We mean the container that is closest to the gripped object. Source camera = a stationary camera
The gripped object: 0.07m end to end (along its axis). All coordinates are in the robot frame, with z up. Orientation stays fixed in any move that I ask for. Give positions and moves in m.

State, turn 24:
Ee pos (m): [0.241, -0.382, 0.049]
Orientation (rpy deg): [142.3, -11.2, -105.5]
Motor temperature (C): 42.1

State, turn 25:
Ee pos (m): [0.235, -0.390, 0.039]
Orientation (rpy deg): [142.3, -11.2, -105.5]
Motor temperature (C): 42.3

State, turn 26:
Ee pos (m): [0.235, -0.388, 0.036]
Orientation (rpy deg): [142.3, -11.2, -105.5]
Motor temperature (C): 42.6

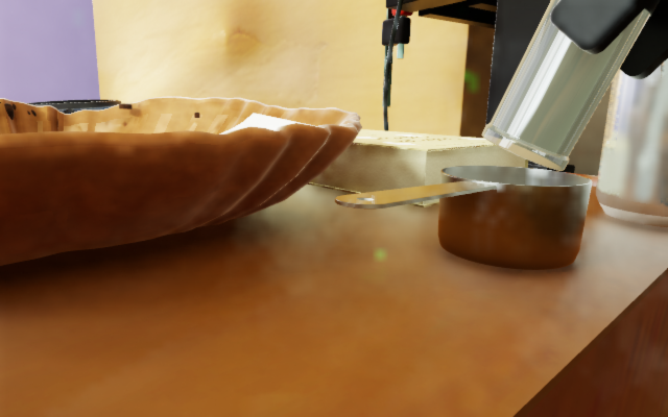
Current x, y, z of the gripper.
[0.235, -0.388, 0.036]

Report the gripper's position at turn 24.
[0.241, -0.382, 0.049]
